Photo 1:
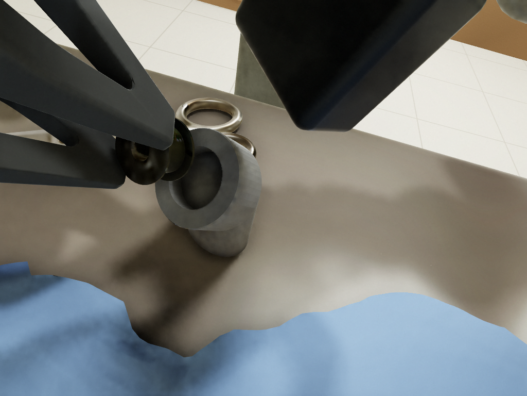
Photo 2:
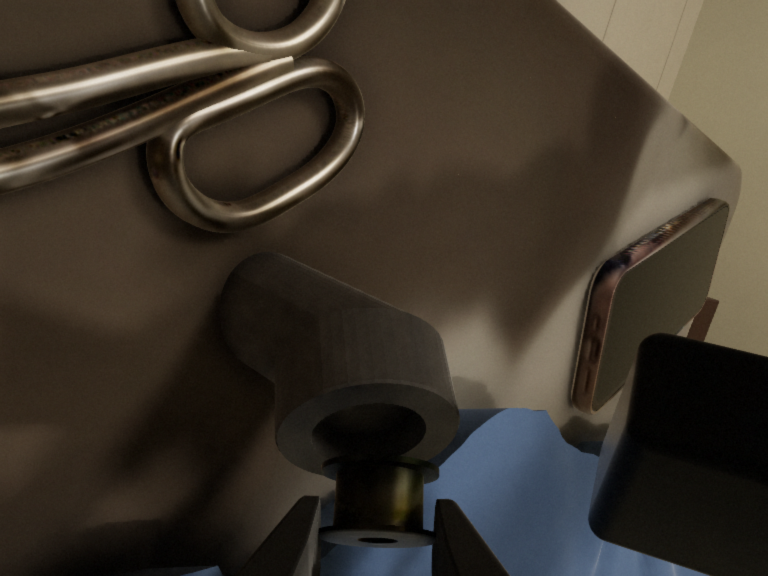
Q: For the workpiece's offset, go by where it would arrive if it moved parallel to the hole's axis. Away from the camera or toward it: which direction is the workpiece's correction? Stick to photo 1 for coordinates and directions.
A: Toward the camera.

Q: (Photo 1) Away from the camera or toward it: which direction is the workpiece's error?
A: Away from the camera.

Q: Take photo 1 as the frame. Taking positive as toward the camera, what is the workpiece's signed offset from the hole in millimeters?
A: -4.7 mm

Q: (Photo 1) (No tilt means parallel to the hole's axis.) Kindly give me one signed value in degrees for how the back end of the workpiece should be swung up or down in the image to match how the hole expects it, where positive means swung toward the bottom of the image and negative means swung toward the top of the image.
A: -16°

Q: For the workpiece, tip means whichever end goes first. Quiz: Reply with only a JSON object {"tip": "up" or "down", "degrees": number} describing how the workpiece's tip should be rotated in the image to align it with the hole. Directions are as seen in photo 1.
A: {"tip": "down", "degrees": 16}

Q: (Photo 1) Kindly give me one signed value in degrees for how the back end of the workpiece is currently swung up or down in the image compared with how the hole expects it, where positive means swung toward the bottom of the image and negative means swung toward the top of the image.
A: +16°

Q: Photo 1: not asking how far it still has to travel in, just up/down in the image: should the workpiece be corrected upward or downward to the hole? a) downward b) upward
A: a
